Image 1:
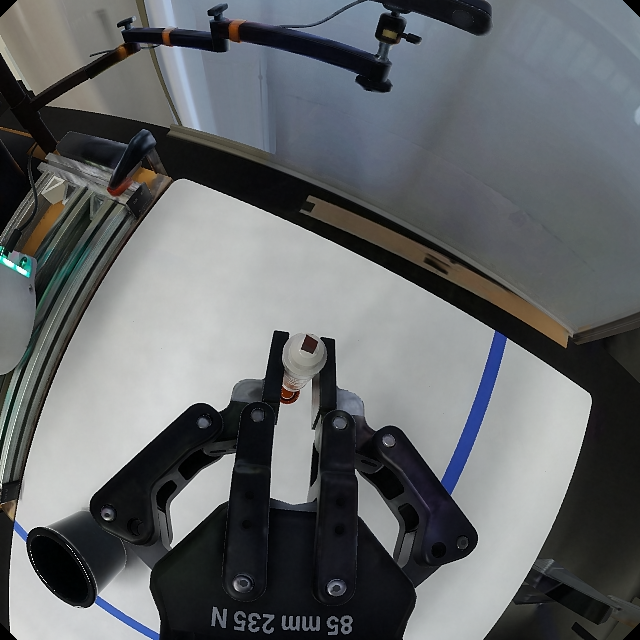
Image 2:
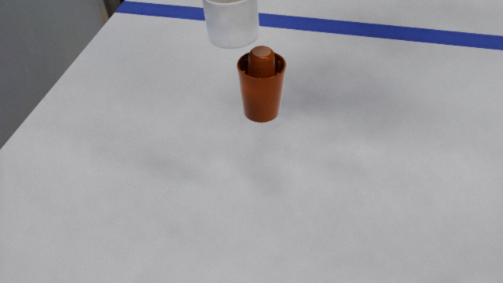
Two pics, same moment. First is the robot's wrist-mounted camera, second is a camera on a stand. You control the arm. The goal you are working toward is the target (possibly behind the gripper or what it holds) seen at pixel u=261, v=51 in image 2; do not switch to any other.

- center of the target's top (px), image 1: (287, 391)
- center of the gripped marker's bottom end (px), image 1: (293, 378)
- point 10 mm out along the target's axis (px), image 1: (287, 391)
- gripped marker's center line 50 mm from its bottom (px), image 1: (298, 368)
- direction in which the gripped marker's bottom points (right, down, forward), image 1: [-0.13, 0.29, 0.95]
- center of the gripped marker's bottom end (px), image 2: (233, 35)
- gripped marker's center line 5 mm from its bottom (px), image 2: (232, 22)
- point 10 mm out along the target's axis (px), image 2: (261, 26)
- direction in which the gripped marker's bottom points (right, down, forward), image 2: [0.07, 0.70, 0.71]
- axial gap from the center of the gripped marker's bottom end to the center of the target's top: 6 mm
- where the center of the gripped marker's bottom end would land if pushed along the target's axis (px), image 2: (234, 48)
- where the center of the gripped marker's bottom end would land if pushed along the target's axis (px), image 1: (293, 378)
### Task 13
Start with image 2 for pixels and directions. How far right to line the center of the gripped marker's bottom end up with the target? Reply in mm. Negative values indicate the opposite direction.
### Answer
10
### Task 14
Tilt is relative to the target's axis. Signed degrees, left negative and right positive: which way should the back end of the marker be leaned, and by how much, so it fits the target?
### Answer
+3°
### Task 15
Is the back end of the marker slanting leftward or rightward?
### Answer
It slants leftward.
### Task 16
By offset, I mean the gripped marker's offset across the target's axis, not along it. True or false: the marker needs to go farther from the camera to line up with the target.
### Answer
False
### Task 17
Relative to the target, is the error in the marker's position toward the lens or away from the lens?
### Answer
Away from the lens
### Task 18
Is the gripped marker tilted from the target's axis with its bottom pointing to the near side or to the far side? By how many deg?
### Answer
near side, 1 deg
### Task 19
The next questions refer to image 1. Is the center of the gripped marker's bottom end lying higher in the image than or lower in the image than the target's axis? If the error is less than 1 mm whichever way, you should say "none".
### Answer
higher
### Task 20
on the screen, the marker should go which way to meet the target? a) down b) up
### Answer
a
